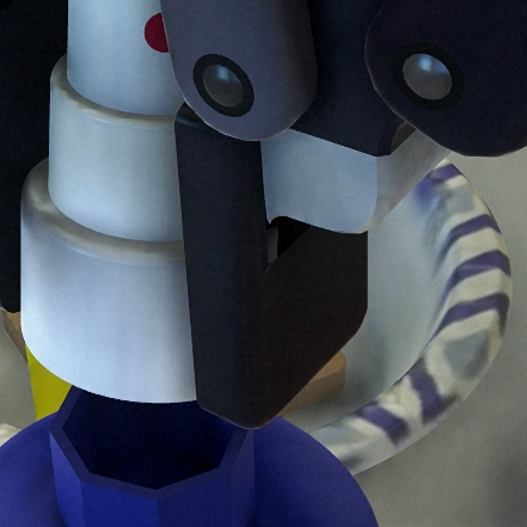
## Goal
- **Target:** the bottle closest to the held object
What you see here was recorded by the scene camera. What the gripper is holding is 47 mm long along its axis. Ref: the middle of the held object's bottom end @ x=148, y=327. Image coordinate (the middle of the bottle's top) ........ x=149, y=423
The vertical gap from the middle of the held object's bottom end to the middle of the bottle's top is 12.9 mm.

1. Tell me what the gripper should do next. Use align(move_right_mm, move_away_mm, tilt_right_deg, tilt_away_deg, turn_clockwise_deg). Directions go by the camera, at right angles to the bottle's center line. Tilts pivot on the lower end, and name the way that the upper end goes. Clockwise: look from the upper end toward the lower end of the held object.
align(-0.8, -1.6, -5, -8, 0)
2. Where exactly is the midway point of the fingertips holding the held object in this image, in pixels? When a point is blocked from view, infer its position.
x=157, y=305
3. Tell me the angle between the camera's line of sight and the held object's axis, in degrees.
55 degrees
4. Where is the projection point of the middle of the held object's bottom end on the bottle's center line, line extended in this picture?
x=141, y=338
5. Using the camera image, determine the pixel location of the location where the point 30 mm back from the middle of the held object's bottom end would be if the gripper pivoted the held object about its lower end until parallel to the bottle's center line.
x=129, y=102
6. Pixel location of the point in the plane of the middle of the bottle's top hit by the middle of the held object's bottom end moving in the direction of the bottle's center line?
x=155, y=412
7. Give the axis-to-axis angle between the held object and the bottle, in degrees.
9 degrees
